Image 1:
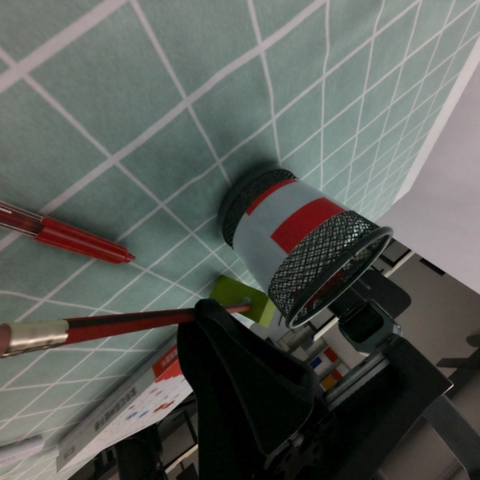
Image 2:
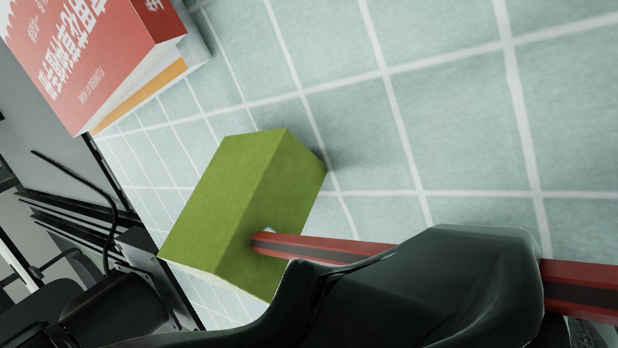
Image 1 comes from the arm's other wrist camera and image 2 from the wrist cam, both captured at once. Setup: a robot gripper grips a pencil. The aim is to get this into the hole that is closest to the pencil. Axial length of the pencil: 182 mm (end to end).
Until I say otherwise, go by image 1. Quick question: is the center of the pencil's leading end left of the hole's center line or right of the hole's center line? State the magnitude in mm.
Right, 0.8 mm
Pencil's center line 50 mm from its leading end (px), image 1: (225, 309)
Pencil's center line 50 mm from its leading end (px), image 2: (344, 255)
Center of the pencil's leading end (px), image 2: (259, 242)
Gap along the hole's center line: 3.5 mm
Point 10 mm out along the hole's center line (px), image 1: (243, 298)
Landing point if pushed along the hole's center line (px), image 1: (247, 307)
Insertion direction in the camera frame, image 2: [-0.70, 0.01, 0.71]
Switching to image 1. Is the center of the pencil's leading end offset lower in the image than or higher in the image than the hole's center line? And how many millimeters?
Lower, 6.7 mm
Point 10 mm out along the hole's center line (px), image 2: (285, 241)
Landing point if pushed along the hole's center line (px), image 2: (253, 241)
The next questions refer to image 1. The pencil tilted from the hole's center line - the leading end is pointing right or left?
Right
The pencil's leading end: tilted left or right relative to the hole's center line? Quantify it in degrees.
Right, 3°
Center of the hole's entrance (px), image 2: (267, 238)
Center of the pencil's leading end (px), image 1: (246, 306)
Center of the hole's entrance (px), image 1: (246, 300)
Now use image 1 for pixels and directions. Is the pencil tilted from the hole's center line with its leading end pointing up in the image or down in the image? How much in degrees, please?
Up, 12°
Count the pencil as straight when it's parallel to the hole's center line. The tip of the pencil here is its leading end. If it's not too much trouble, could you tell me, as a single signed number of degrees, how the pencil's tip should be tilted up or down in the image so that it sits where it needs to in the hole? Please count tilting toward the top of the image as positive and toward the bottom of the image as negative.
-12°
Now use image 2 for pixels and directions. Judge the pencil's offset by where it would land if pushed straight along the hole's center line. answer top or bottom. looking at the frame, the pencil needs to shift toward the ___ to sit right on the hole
top
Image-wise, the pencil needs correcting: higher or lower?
Higher
